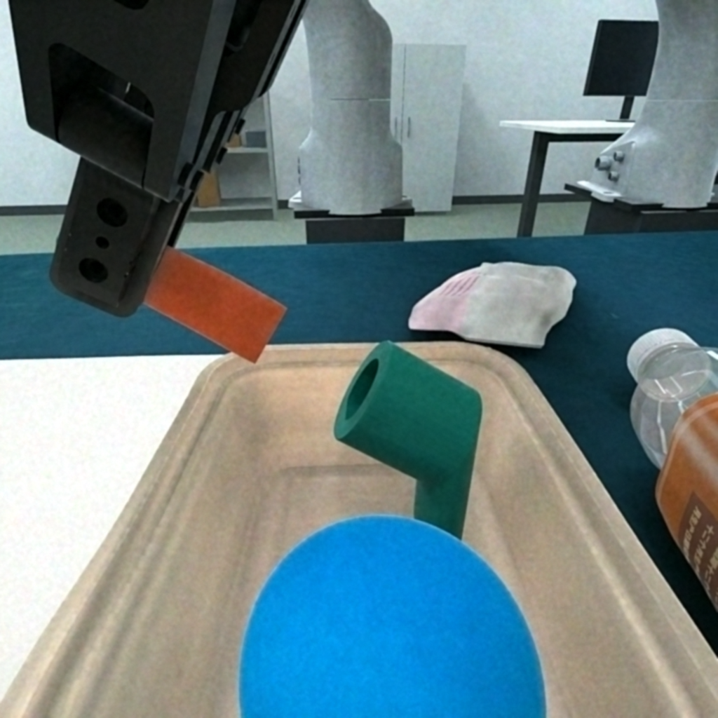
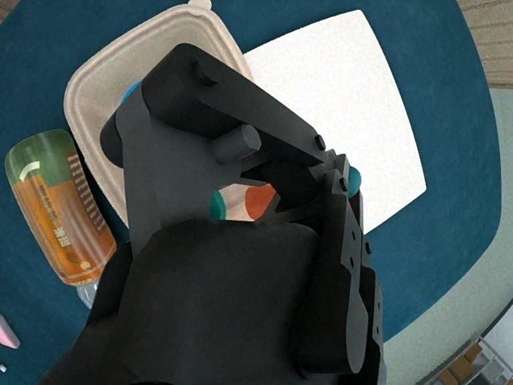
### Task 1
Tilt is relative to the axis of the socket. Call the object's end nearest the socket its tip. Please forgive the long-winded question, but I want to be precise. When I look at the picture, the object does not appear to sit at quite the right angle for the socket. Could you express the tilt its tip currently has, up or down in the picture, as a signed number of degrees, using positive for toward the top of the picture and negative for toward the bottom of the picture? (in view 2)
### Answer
+2°
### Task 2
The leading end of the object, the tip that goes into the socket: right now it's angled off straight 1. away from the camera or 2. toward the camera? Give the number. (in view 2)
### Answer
2
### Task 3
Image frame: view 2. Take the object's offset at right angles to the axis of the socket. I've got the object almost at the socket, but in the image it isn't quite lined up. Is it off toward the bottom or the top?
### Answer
bottom
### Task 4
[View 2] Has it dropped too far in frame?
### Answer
Yes
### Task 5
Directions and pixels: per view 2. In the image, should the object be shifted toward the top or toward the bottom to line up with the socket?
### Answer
Toward the top
